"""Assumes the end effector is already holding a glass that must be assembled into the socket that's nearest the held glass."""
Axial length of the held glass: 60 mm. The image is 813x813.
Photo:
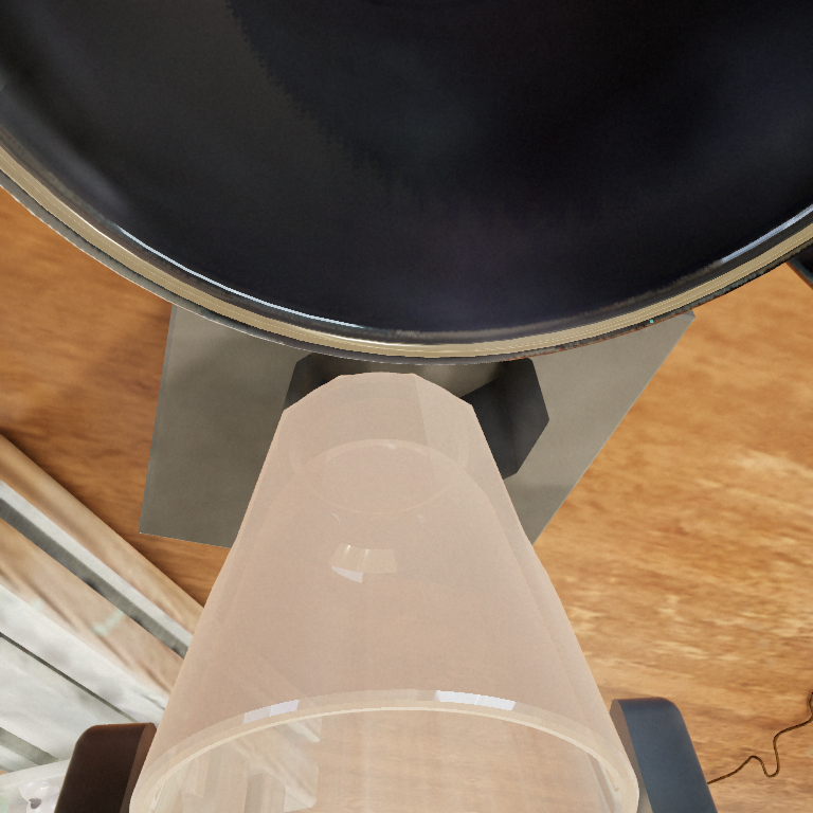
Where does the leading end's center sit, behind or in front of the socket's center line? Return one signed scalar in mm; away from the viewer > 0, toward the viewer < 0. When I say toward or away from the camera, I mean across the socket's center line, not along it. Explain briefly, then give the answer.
Leading end at [379, 452], socket at [414, 421]
Gap along the axis ≈ 11.2 mm
Pushed straight in, it lands at [380, 405]
Its miss has a component of 16.6 px toward the viewer
Scale that way ≈ 4.07 px/mm
Offset = 16.6 / 4.07 = 4.1 mm
=> -4.1

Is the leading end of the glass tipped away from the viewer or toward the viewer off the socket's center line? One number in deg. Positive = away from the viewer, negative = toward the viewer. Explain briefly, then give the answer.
If it were straight, the glass would be seen about 47° from end-on
It's seen about 43° from end-on
Its tail end leans 47 - 43 = 4° toward the viewer, so its leading end points away from the viewer
=> 4

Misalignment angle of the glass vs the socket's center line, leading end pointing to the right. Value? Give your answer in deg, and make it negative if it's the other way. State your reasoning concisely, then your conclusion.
Leading end at [379, 452]
50 mm back along its center line: [385, 747]
If it were straight, that would be at [374, 761]
The difference has a component of 11.7 px to the right
At about 8.51 px/mm, that's 11.7 / 8.51 = 1.4 mm
Its tail end leans asin(1.4 / 50) = 2° that way, so its leading end points to the left
=> -2
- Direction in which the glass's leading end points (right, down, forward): [-0.04, -0.64, 0.77]
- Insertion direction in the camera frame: [-0.01, -0.69, 0.72]
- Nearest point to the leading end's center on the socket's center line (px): [415, 468]
